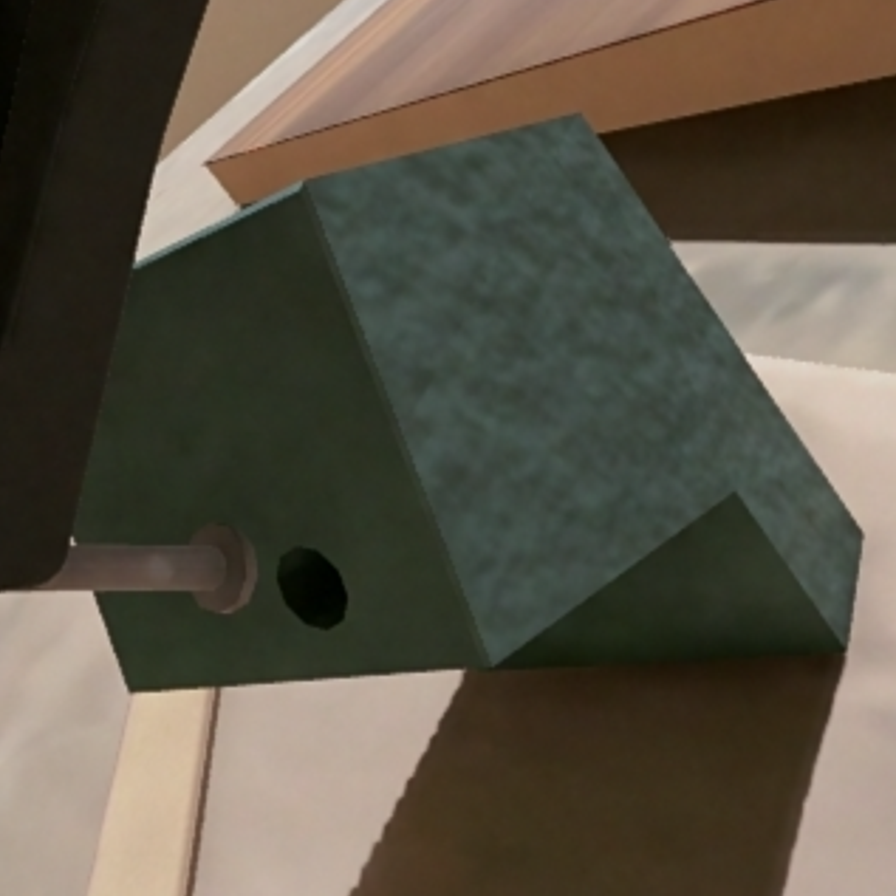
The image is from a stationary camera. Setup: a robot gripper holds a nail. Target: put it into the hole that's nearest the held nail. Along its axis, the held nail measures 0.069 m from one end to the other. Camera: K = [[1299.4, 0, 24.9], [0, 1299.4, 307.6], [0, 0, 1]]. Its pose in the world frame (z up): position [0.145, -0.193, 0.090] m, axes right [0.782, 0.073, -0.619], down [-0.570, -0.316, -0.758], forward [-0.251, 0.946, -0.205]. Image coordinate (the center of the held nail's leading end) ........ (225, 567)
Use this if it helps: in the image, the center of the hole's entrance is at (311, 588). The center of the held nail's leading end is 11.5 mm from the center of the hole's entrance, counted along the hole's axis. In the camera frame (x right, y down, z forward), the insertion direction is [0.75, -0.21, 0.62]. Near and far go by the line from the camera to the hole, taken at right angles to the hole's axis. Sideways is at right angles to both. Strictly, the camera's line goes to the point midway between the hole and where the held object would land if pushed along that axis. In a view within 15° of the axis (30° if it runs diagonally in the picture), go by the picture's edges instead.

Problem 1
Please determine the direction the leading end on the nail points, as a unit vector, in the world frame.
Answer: [0.42, 0.57, -0.71]
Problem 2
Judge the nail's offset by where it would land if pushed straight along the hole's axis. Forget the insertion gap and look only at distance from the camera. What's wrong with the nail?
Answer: Too close to the camera.
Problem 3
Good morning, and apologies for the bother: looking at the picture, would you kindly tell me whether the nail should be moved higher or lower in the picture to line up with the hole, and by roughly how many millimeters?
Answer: Lower, by 4.7 mm
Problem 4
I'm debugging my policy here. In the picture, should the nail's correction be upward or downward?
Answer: Downward
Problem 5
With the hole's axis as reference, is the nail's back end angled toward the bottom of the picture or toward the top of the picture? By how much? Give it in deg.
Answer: Up, 18 degrees
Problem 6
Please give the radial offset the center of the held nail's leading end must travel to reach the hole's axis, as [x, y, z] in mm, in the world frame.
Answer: [-3.7, -0.1, -5.1]
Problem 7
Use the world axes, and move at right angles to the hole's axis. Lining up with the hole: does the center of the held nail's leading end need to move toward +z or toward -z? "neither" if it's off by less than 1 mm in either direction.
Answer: -z
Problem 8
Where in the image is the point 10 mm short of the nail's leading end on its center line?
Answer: (130, 567)
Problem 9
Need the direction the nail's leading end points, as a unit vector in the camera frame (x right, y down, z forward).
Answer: [0.81, 0.11, 0.58]
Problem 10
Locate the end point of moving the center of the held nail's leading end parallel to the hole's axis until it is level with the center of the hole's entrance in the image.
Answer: (313, 522)
